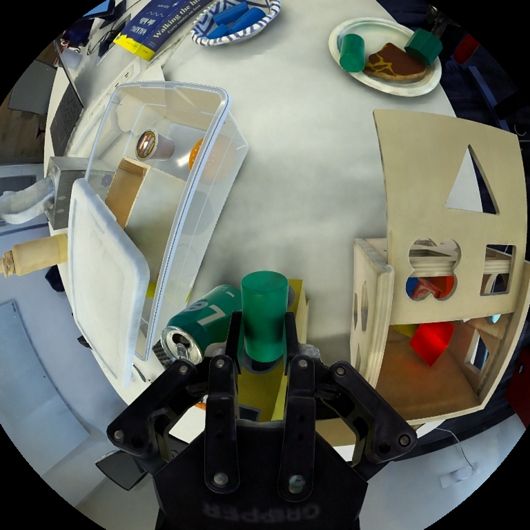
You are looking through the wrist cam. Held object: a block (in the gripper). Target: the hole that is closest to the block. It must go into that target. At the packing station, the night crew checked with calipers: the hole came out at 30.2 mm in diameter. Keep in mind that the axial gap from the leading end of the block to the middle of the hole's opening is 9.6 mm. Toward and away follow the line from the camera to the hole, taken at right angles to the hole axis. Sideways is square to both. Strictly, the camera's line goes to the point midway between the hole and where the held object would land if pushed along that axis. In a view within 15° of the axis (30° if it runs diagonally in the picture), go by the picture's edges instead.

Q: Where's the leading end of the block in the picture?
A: (265, 348)

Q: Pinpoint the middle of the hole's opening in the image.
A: (260, 353)

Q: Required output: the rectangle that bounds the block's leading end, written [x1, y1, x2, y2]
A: [245, 335, 284, 362]

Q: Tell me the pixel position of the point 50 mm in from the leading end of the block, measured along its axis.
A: (264, 293)

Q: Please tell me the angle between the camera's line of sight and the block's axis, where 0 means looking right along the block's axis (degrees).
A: 44 degrees

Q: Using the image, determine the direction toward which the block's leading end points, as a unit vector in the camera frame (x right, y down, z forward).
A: [0.01, 0.91, 0.41]

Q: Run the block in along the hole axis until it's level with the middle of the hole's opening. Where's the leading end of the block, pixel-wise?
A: (267, 352)

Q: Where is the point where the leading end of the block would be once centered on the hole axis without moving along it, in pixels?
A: (257, 349)

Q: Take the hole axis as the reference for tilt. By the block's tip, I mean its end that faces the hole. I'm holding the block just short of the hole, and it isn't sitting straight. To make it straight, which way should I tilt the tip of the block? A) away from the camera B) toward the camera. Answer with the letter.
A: A

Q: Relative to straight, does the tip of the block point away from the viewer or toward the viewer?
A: toward

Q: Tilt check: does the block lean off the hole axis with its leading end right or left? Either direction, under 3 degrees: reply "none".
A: Left

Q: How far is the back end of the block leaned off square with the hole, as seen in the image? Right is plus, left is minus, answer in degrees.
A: 21°
